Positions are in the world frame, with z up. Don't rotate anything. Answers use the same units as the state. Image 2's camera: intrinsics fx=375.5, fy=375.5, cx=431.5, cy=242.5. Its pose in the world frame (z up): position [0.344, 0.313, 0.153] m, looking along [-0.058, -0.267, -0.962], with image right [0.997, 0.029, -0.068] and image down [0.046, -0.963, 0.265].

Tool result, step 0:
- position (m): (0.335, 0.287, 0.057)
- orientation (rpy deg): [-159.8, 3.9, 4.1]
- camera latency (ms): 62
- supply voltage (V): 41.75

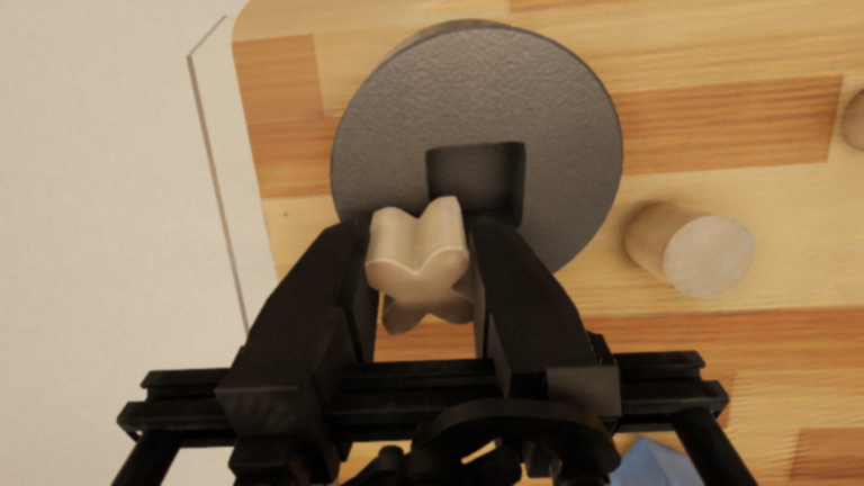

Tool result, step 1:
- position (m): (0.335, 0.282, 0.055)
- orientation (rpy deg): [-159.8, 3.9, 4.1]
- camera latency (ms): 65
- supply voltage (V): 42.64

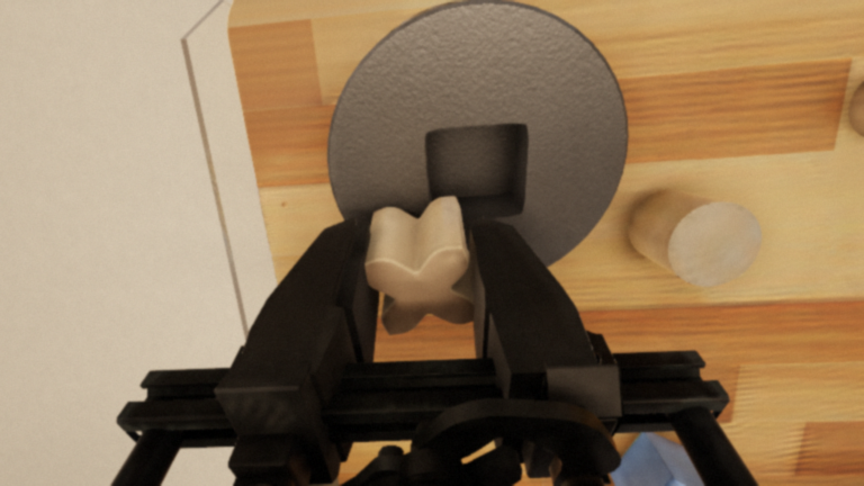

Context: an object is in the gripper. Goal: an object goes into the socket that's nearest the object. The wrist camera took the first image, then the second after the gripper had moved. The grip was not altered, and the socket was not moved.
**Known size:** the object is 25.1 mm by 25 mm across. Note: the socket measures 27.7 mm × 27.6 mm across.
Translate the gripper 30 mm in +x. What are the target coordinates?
(0.365, 0.282, 0.055)

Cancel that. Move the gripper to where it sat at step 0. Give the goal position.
(0.335, 0.287, 0.057)
